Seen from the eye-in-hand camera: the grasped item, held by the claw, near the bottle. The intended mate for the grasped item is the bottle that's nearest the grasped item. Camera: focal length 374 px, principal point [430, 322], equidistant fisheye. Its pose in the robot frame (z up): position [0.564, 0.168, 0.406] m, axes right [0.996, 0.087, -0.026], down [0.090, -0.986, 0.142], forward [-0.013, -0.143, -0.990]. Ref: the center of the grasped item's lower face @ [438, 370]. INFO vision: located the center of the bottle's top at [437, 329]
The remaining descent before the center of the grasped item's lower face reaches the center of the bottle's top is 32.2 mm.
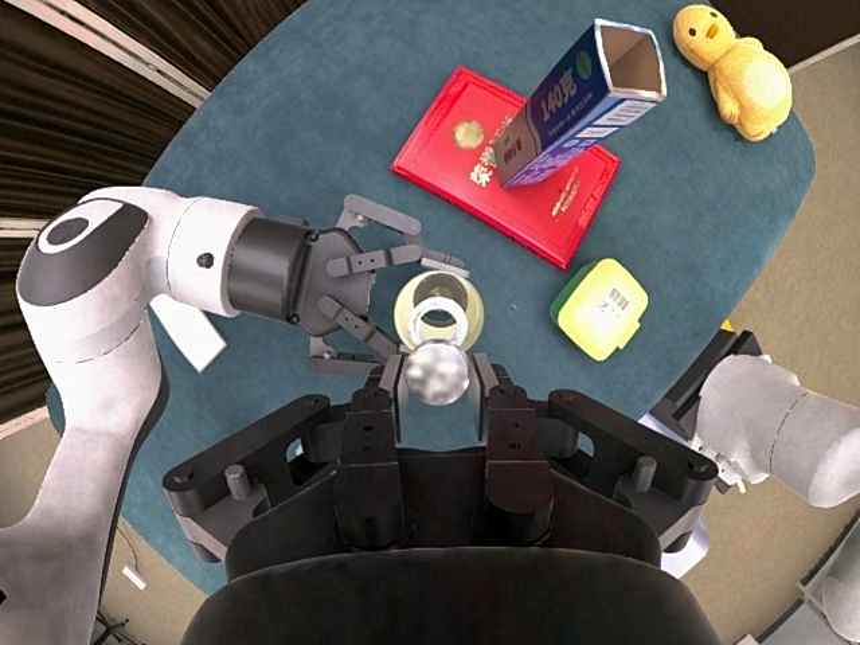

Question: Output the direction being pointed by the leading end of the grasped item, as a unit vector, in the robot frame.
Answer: [0.01, -0.16, -0.99]
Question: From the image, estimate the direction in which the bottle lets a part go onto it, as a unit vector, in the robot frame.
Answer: [0.00, 0.00, -1.00]
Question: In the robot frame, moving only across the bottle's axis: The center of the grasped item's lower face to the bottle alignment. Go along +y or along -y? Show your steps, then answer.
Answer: Move right ≈ -0.3 mm, along [1.00, 0.09, 0.00]
Move down in the image ≈ -12.7 mm, along [0.09, -1.00, 0.00]
y: -0.3 × 0.09 + -12.7 × -1.0 = 12.7 mm
Final answer: +y
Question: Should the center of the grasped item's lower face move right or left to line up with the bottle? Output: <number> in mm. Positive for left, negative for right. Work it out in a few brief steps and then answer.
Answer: Leading end at [438, 370], bottle at [437, 329]
Gap along the axis ≈ 32.2 mm
Pushed straight on, it lands at [438, 353]
Its miss has a component of 0.7 px right
Scale that way ≈ 1.92 px/mm
Offset = 0.7 / 1.92 = 0.4 mm
Final answer: 0.4
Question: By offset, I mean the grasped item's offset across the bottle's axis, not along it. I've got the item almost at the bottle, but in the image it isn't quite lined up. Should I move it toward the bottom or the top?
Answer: top
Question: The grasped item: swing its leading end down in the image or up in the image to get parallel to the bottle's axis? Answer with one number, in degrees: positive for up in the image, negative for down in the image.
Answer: 9
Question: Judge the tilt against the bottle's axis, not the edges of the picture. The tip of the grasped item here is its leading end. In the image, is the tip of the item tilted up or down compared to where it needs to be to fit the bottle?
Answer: down
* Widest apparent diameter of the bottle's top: 48 px
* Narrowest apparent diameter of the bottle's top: 47 px
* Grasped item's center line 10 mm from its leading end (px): [438, 372]
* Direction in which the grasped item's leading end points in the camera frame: [0.02, 0.02, 1.00]
